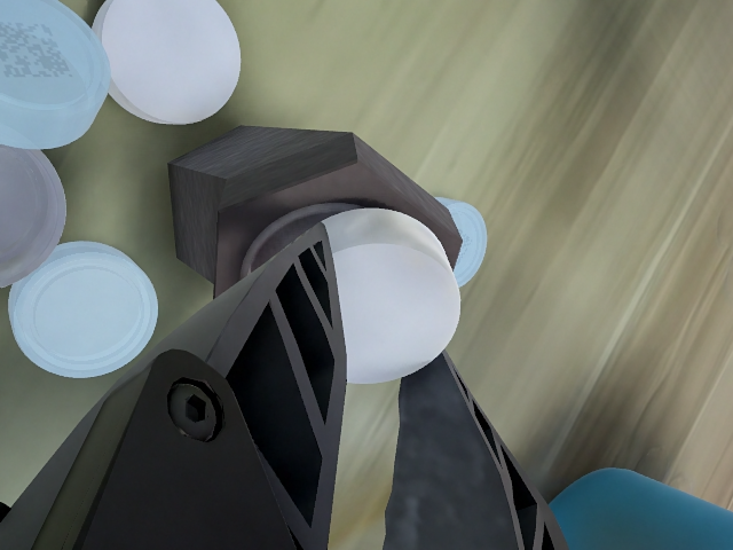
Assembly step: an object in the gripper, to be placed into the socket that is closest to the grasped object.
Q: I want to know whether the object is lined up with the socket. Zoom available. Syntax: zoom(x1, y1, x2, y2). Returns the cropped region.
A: zoom(190, 0, 600, 410)
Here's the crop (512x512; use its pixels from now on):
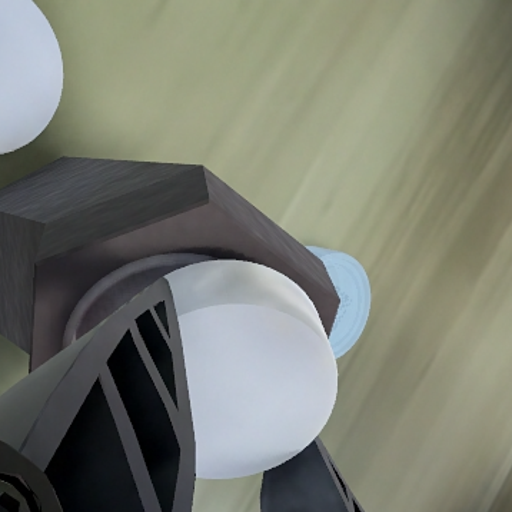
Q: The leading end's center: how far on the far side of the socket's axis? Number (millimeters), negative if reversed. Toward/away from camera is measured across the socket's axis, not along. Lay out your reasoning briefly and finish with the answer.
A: Leading end at [219, 351], socket at [179, 358]
Gap along the axis ≈ 4.5 mm
Pushed straight in, it lands at [217, 336]
Its miss has a component of 17.7 px closer to the camera
Scale that way ≈ 5.12 px/mm
Offset = 17.7 / 5.12 = 3.5 mm
Answer: -3.5
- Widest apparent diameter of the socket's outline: 214 px
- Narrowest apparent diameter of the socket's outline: 176 px
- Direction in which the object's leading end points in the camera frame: [-0.10, -0.56, 0.82]
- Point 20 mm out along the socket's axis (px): [185, 438]
